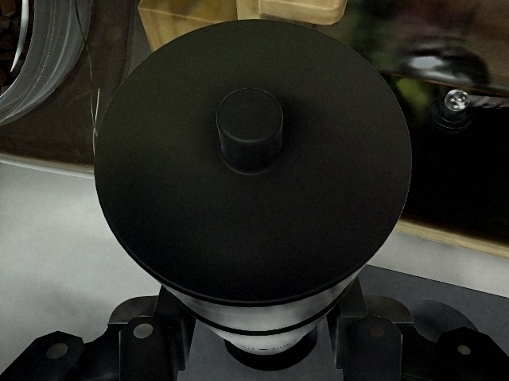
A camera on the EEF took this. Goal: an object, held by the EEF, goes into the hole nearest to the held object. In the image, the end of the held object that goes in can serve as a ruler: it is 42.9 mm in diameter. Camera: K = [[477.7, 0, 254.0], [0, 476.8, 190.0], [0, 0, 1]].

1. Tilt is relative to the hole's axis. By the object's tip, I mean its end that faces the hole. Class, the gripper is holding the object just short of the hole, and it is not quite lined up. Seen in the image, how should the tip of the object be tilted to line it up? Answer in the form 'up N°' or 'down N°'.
down 6°

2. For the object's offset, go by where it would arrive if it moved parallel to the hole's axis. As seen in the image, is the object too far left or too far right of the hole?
Too far left

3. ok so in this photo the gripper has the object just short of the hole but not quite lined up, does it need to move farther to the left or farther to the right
farther to the right

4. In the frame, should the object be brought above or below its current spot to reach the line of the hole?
Below

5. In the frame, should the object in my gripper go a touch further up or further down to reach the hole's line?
down

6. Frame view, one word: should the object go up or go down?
down
